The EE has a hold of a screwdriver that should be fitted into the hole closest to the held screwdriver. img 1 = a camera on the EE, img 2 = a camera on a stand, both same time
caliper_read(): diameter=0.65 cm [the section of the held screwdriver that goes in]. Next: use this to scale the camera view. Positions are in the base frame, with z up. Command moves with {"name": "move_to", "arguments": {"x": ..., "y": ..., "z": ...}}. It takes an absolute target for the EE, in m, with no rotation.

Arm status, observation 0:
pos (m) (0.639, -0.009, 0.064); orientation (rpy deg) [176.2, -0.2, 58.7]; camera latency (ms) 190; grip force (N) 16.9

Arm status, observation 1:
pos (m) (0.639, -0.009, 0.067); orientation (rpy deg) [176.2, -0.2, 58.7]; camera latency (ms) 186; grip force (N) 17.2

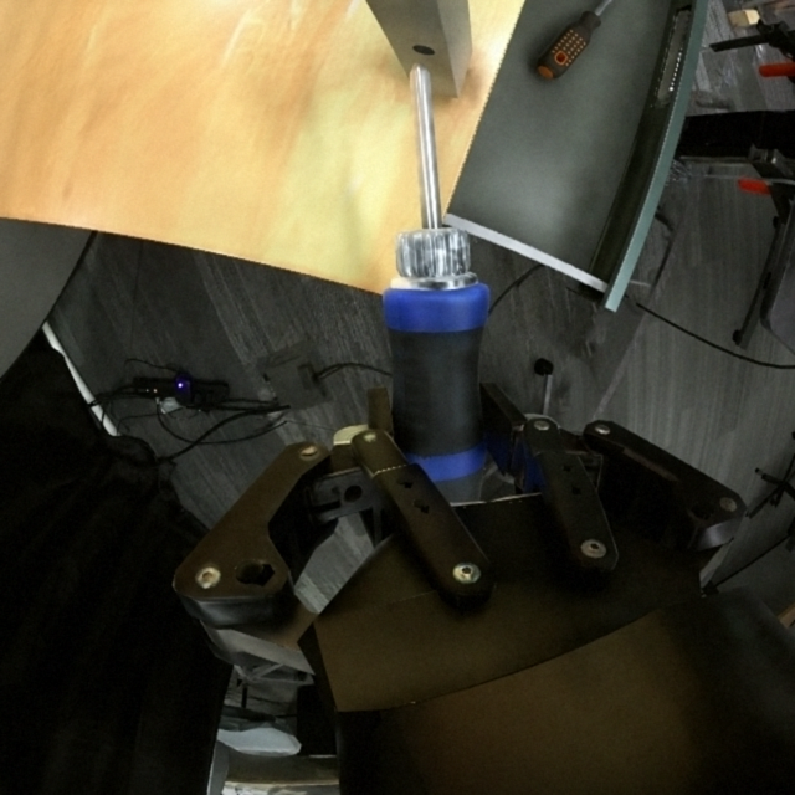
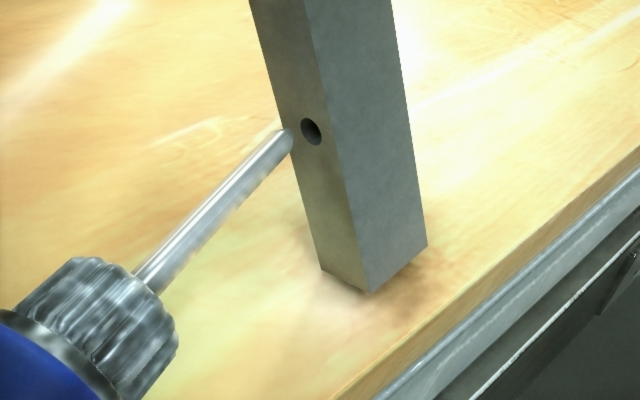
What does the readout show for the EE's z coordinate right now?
0.067 m
